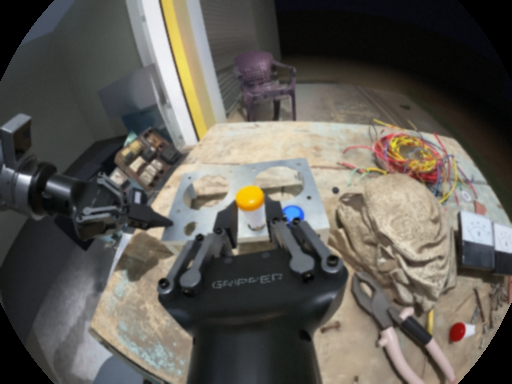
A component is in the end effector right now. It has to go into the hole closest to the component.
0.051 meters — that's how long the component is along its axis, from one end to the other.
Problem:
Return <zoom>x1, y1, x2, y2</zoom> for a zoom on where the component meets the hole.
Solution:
<zoom>210, 170, 310, 270</zoom>
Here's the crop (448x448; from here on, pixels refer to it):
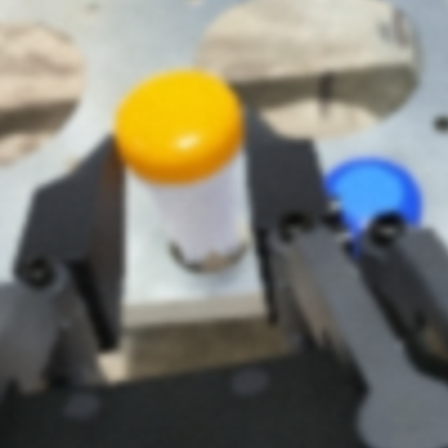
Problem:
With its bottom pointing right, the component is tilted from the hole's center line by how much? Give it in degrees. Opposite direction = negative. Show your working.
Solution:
Bottom at (209, 243)
50 mm back along its center line: (173, 106)
If it were straight, that would be at (178, 105)
The difference has a component of 4.7 px left
At about 4.79 px/mm, that's 4.7 / 4.79 = 1.0 mm
Its top leans asin(1.0 / 50) = 1° that way, so its bottom points right
Final answer: 1
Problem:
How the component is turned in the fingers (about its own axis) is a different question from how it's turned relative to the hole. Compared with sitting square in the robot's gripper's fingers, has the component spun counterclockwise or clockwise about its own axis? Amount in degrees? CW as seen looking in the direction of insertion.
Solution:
8° counterclockwise
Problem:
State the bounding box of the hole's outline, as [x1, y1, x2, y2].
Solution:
[168, 205, 251, 274]
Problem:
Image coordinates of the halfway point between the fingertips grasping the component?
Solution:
(179, 125)
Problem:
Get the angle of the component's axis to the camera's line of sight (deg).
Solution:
36
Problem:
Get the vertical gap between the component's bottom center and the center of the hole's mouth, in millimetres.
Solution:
2.9
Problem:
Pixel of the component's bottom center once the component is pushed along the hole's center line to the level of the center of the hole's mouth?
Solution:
(210, 250)
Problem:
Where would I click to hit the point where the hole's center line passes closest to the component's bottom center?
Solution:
(208, 232)
